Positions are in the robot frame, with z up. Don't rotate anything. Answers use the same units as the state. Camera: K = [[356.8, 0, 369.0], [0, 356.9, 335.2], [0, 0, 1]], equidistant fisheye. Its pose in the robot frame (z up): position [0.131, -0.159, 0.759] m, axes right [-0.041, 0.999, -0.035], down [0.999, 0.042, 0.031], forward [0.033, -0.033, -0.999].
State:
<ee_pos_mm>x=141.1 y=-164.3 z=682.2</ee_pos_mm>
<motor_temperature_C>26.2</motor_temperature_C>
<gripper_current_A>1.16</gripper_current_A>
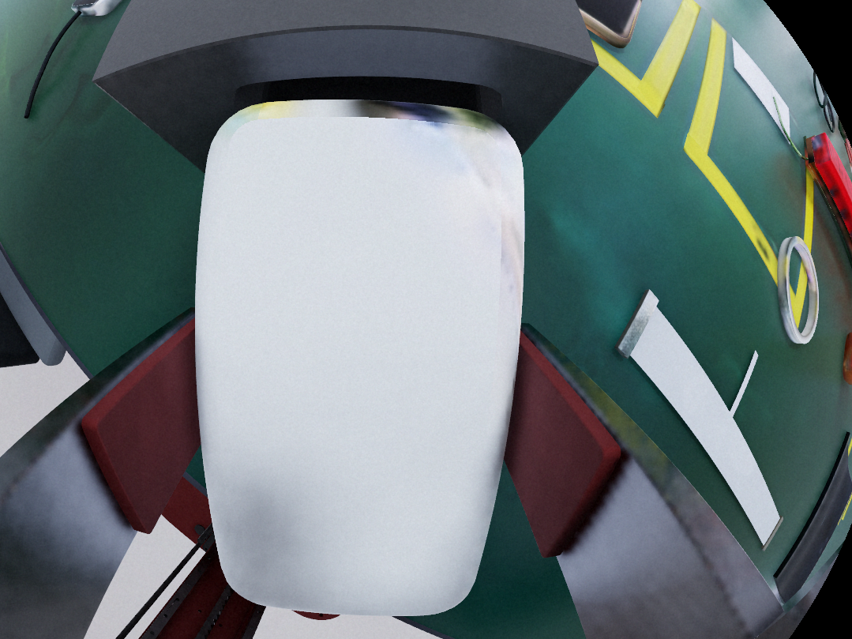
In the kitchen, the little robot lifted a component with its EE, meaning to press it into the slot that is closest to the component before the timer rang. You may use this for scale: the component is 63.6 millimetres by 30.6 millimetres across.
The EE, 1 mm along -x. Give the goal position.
x=140.1 y=-164.3 z=682.2

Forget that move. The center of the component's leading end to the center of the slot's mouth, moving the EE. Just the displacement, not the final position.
x=-7.9 y=-0.8 z=-8.4
